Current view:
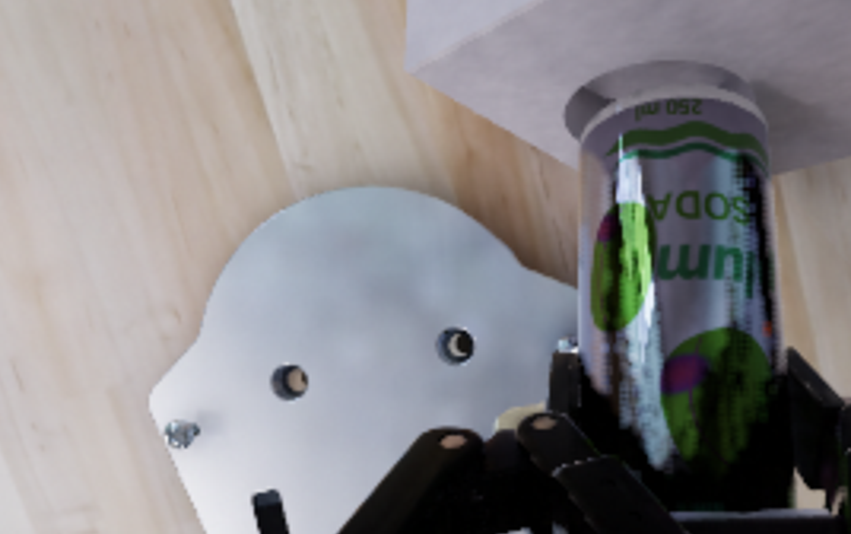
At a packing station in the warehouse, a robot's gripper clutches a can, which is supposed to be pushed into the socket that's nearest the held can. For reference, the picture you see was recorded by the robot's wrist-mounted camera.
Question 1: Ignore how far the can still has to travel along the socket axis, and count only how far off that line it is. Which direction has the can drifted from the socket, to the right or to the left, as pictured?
It has drifted to the right.
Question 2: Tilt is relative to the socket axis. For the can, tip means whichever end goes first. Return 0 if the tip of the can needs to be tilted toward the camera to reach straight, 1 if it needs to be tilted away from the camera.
0
